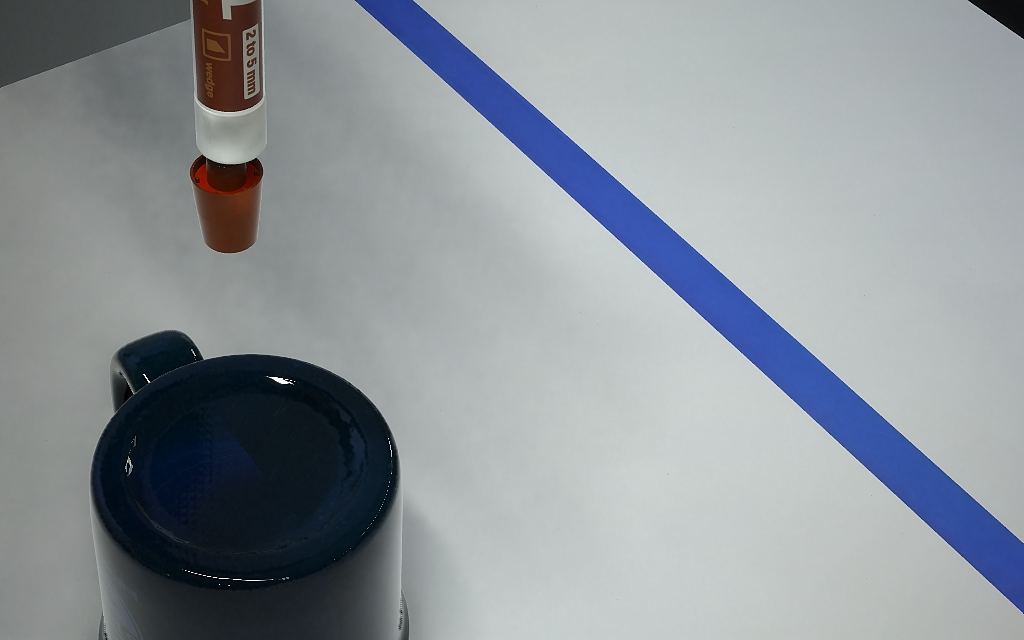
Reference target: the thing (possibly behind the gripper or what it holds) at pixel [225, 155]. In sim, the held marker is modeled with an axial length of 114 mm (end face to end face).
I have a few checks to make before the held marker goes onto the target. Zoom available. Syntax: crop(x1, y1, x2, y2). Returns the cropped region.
crop(160, 60, 340, 240)
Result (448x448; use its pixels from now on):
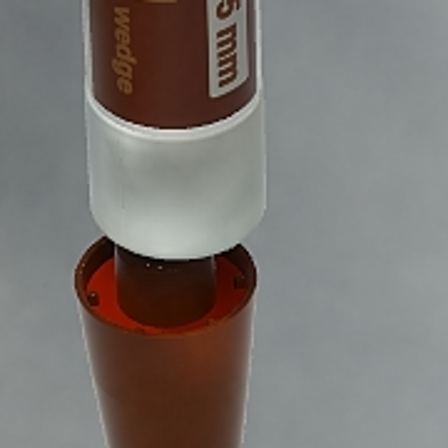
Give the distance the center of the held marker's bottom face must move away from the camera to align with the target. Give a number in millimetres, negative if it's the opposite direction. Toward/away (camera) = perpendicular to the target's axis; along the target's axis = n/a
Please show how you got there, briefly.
Lower end at x=178, y=204, target at x=163, y=237
Gap along the axis ≈ 6.8 mm
Pushed straight on, it lands at x=181, y=254
Its miss has a component of 17.9 px closer to the camera
Scale that way ≈ 6.25 px/mm
Offset = 17.9 / 6.25 = 2.9 mm
Answer: +2.9
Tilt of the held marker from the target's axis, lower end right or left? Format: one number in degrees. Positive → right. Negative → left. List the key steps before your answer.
Lower end at x=178, y=204
20 mm back along its center line: x=173, y=50
If it were straight, that would be at x=169, y=48
The difference has a component of 3.0 px right
At about 10.17 px/mm, that's 3.0 / 10.17 = 0.3 mm
Its upper end leans asin(0.3 / 20) = 1° that way, so its lower end points left
Answer: -1
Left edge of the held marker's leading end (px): x=90, y=207
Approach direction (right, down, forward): [-0.07, 0.70, 0.71]
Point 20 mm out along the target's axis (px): x=154, y=85
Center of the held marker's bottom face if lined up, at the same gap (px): x=160, y=187
